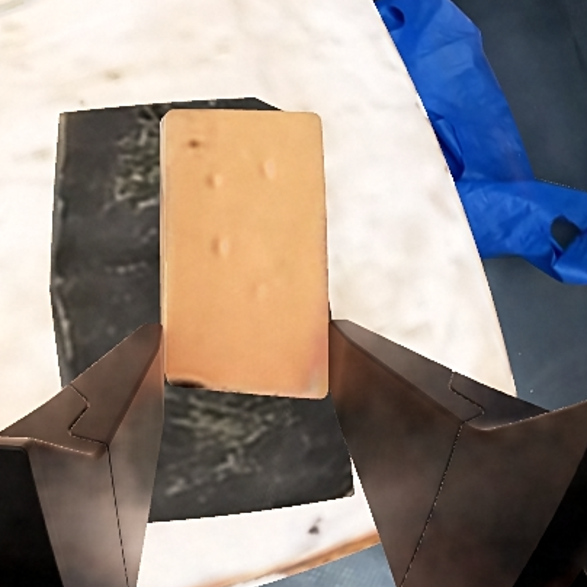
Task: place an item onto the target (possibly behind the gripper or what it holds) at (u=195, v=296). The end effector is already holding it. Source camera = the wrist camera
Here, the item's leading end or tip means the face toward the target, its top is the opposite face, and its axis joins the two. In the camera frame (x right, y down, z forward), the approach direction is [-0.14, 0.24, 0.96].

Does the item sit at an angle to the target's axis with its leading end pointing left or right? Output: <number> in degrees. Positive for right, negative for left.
+4
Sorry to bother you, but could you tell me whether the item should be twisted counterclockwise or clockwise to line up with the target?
Counterclockwise
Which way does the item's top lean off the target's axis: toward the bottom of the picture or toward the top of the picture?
Down
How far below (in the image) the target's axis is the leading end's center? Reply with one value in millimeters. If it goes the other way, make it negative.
-9.8
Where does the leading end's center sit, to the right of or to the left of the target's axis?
Right
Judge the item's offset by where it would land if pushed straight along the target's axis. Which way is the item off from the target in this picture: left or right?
right
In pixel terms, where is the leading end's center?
(235, 246)
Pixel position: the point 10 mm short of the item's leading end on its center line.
(242, 240)
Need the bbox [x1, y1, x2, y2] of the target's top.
[42, 96, 357, 539]
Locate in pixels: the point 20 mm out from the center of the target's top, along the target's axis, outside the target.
(209, 278)
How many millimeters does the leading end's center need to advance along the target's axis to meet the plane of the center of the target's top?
Unclear when looking along the axis: probably 0 to 14 mm. A look from the side would help.
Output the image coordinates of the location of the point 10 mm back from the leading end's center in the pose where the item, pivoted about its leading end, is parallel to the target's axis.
(246, 233)
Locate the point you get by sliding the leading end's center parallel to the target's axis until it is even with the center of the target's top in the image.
(226, 258)
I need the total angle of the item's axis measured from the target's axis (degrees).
10
